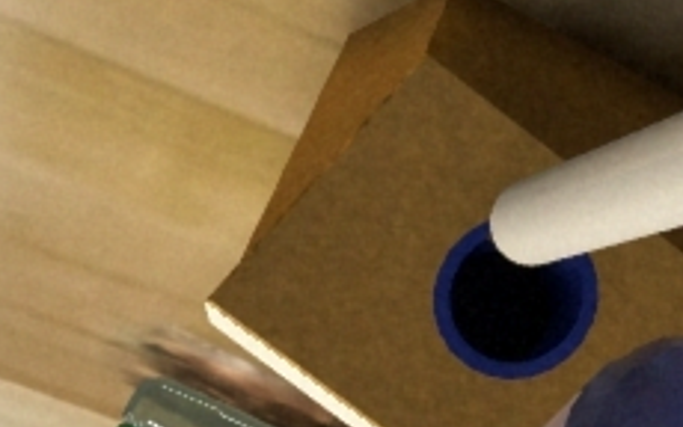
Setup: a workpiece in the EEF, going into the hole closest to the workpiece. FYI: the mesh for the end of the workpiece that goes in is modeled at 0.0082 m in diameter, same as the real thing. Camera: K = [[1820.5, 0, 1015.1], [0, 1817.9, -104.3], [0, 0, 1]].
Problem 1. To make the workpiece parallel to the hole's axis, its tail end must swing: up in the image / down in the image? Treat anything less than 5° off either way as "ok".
ok

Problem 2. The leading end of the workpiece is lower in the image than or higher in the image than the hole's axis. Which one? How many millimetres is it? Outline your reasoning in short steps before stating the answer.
Leading end at (490, 236), hole at (517, 295)
Gap along the axis ≈ 3.4 mm
Pushed straight in, it lands at (486, 240)
Its miss has a component of 54.2 px up in the image
Scale that way ≈ 9.76 px/mm
Offset = 54.2 / 9.76 = 5.6 mm
=> Higher, 5.6 mm

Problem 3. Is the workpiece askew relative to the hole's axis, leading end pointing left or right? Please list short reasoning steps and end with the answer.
Leading end at (490, 236)
50 mm back along its center line: (653, 178)
If it were straight, that would be at (565, 168)
The difference has a component of 89.2 px right
At about 12.74 px/mm, that's 89.2 / 12.74 = 7.0 mm
Its tail end leans asin(7.0 / 50) = 8° that way, so its leading end points left
=> Left

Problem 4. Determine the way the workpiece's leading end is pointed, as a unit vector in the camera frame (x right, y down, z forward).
[-0.50, 0.25, 0.83]

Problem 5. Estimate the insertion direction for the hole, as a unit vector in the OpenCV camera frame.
[-0.37, 0.27, 0.89]

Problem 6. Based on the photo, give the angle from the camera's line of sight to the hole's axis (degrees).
8°

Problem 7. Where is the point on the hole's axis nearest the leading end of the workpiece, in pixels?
(521, 293)

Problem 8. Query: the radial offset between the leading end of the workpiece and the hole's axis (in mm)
6.6 mm
